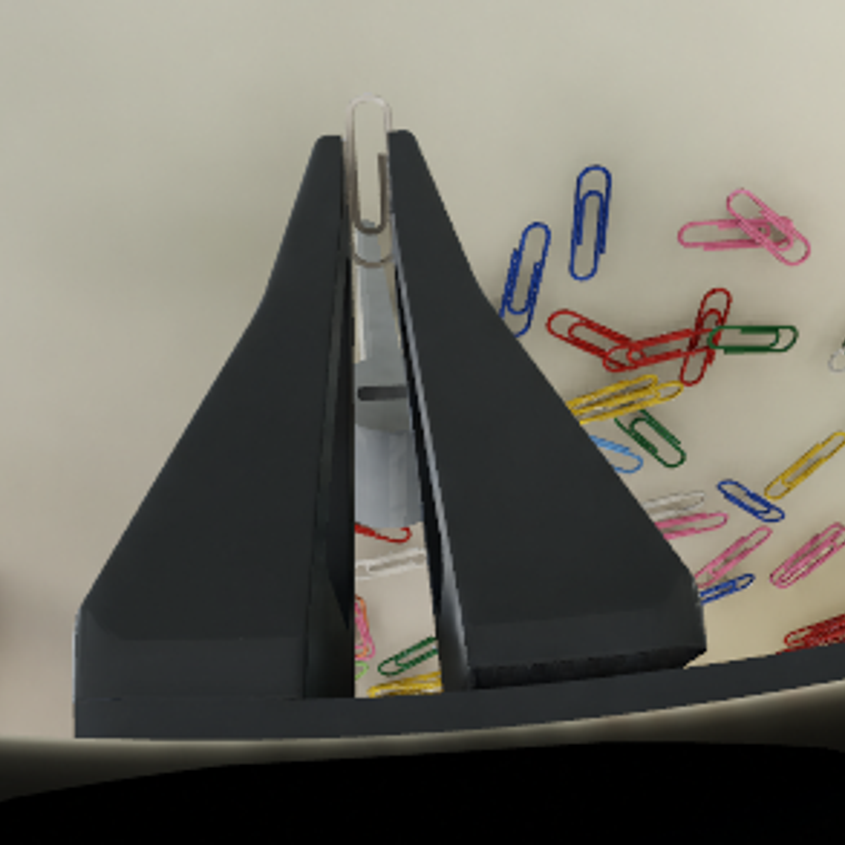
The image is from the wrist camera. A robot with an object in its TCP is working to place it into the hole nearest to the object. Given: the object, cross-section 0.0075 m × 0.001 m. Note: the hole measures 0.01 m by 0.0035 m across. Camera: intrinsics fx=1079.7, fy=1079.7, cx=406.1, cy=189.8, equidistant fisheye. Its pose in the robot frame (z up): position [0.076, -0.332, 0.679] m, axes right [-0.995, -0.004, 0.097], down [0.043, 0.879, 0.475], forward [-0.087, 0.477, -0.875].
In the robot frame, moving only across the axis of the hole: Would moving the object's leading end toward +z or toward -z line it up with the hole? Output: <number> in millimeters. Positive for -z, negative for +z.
0.1
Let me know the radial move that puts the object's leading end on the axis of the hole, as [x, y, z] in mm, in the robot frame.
[-2.1, 0.0, -0.1]
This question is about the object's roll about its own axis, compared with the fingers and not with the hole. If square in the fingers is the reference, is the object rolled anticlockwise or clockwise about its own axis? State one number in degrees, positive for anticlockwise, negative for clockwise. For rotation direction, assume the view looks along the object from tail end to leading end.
-1
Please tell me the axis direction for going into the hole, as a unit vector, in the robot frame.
[0.01, 1.00, 0.00]
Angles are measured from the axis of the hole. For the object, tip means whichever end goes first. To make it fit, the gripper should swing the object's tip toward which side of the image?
Left
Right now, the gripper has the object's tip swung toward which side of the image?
Right
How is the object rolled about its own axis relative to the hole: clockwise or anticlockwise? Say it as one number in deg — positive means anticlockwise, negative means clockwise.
-4
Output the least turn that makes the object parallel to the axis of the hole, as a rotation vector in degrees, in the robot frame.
[-1, 0, -3]
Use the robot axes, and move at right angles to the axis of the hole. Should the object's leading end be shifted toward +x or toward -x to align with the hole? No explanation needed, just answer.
-x
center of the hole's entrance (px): [388, 392]
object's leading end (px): [374, 268]
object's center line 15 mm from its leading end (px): [368, 176]
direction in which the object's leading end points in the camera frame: [0.04, 0.88, 0.47]
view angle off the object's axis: 58°
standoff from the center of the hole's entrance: 23.2 mm
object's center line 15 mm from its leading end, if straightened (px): [373, 176]
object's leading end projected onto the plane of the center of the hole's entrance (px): [375, 393]
